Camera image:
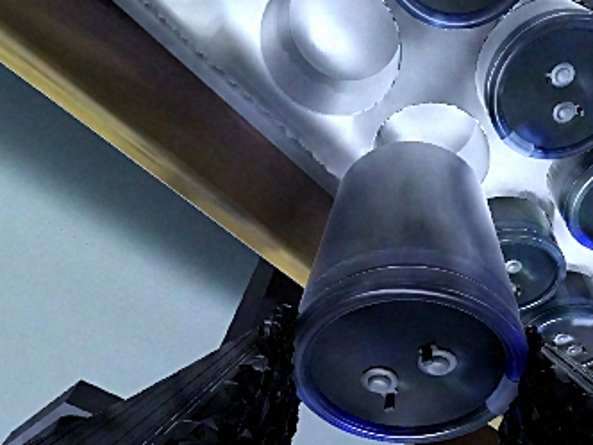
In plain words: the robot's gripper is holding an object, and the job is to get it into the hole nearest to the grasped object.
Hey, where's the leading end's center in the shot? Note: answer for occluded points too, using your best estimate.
(411, 208)

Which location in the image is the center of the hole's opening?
(430, 160)

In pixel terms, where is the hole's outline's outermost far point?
(431, 209)

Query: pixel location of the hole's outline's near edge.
(428, 103)

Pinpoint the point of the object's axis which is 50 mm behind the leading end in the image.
(408, 377)

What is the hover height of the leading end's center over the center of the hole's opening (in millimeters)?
33.4 mm

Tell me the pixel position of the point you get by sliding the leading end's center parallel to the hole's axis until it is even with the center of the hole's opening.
(411, 149)

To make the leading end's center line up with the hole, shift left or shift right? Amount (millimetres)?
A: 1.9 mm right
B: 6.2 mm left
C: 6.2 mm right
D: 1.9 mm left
C

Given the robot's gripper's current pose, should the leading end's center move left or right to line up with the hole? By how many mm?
Right, 6.2 mm

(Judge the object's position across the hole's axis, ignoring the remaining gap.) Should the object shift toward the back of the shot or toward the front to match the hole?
Toward the back

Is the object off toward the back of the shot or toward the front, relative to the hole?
Toward the front

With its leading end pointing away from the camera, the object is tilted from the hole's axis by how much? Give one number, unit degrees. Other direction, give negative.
4

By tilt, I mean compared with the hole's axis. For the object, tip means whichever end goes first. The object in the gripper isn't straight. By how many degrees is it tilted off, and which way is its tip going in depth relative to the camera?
4°, tip away from the camera
